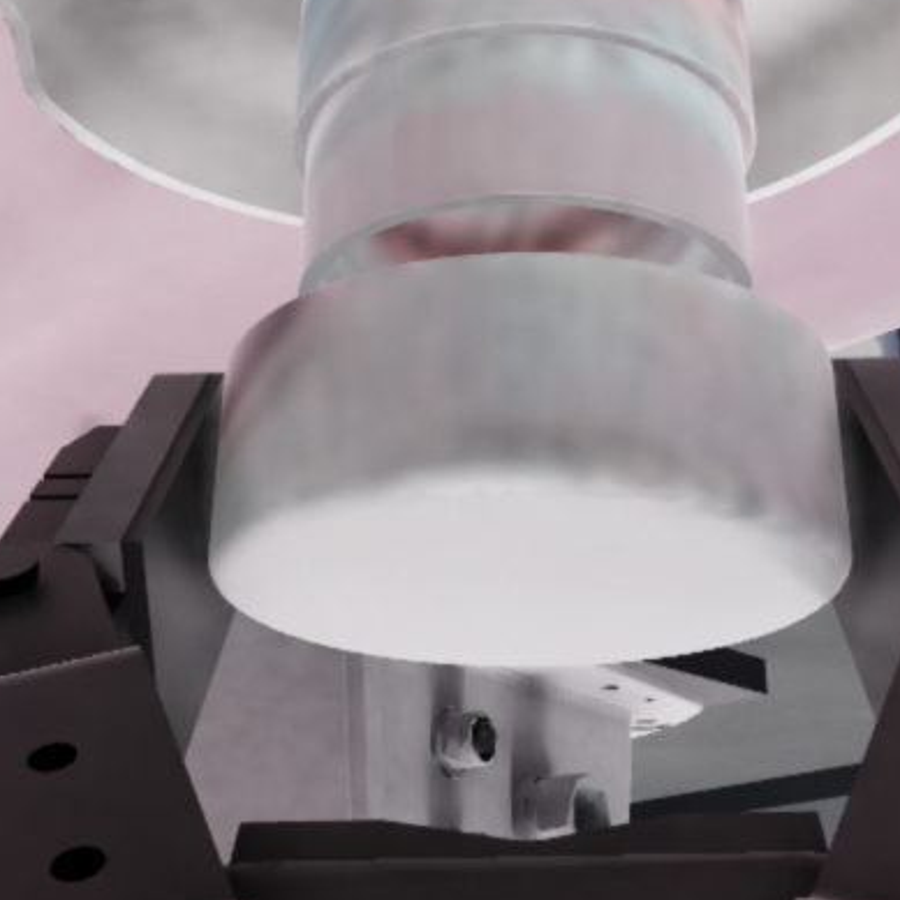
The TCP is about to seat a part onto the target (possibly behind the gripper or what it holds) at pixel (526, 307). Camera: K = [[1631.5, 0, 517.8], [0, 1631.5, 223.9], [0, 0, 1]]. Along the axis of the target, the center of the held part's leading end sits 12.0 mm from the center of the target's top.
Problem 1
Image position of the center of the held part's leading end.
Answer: [528, 389]

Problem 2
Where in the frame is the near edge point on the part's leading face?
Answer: [526, 249]

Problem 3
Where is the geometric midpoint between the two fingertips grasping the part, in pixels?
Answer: [530, 473]

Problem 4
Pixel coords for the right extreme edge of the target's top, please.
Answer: [755, 304]

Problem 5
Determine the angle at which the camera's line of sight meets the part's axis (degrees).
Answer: 67

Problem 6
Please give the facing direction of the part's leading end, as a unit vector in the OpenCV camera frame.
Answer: [0.00, -0.88, 0.48]

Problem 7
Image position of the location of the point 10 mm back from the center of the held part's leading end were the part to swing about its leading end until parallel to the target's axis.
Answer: [530, 493]

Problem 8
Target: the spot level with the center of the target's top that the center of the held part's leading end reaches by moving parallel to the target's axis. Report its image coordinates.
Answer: [526, 274]

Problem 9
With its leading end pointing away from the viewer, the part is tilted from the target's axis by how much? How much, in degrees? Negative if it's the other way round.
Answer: 0

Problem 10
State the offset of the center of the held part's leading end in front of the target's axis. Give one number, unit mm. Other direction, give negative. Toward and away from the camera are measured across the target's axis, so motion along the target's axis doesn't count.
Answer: 7

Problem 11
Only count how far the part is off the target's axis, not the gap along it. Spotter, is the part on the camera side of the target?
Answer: Yes

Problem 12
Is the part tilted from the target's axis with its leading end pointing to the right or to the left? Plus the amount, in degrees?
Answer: 0 deg
